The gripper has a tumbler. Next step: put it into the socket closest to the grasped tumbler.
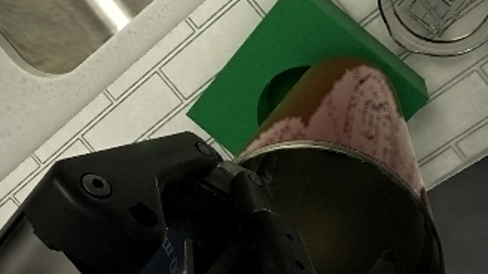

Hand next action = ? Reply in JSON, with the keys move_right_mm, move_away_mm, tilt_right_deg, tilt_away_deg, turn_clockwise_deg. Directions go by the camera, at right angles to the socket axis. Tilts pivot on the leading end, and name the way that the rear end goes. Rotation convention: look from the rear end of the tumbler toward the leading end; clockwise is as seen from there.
{"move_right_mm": -21.3, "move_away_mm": 19.6, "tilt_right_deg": 0, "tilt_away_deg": 2, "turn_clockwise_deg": 0}
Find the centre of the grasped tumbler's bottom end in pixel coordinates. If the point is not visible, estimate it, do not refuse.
(345, 106)
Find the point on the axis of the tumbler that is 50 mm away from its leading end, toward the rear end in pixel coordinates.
(338, 141)
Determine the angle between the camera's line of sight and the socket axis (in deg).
27°
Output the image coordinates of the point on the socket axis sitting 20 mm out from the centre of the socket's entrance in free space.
(304, 131)
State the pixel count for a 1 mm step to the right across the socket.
1.5
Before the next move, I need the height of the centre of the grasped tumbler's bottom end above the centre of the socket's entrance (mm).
8.2 mm
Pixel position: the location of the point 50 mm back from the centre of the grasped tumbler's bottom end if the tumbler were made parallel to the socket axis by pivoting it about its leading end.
(338, 143)
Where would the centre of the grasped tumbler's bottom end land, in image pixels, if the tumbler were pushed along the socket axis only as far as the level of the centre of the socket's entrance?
(346, 101)
